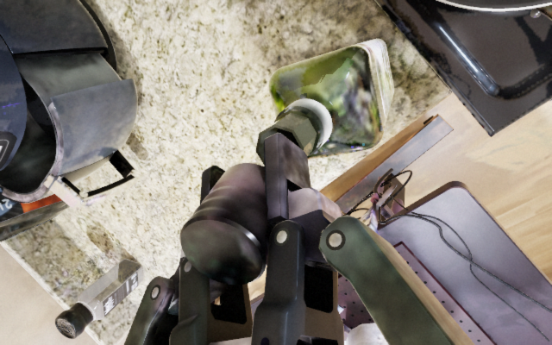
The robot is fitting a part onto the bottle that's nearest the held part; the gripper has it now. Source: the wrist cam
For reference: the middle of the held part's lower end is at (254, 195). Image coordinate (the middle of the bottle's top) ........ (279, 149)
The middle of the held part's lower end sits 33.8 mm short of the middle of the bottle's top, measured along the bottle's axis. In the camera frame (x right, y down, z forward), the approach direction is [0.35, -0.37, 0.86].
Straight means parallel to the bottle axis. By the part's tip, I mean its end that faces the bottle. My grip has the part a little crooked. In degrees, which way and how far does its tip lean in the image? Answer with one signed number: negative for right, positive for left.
5°
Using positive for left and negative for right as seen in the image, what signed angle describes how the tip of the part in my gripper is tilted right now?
5°
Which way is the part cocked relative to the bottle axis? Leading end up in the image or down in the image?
up
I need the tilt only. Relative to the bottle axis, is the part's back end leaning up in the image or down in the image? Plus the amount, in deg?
down, 8°
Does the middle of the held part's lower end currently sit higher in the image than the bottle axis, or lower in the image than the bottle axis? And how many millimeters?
lower, 8.8 mm
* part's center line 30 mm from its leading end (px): (226, 245)
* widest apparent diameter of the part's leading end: 75 px
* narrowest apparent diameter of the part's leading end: 57 px
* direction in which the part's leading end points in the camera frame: [0.27, -0.51, 0.82]
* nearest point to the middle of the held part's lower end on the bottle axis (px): (250, 175)
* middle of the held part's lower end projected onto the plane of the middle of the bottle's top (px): (281, 166)
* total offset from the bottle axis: 8.9 mm
